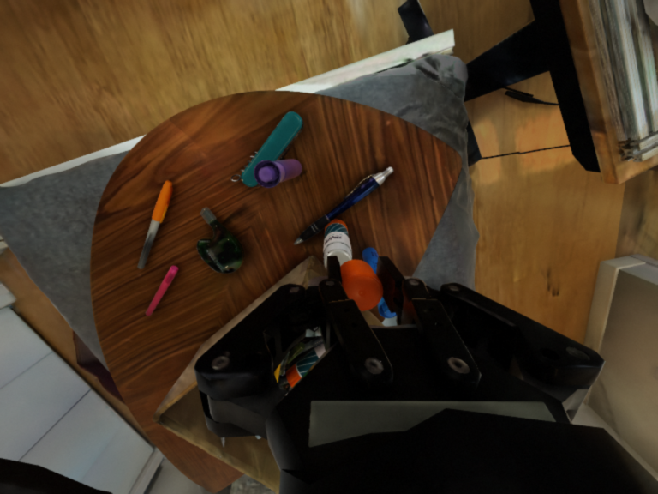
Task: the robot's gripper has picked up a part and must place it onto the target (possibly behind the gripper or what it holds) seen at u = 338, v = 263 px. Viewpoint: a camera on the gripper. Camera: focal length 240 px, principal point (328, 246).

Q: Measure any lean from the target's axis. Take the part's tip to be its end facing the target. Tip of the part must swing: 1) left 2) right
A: 2
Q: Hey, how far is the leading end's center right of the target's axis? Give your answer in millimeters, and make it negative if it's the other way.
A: 11.7
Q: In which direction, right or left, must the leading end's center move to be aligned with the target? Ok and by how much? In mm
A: left, 11.7 mm
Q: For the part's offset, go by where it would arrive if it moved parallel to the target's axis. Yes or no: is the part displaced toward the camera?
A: Yes
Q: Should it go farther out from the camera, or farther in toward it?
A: Farther out from the camera, 1.5 mm.
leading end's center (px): (354, 277)
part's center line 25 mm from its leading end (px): (361, 293)
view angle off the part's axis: 25°
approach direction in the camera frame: [0.02, -0.36, 0.93]
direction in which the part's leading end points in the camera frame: [-0.05, -0.28, 0.96]
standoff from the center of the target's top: 29.2 mm
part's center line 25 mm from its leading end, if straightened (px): (358, 295)
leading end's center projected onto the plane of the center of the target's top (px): (352, 260)
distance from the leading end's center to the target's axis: 11.8 mm
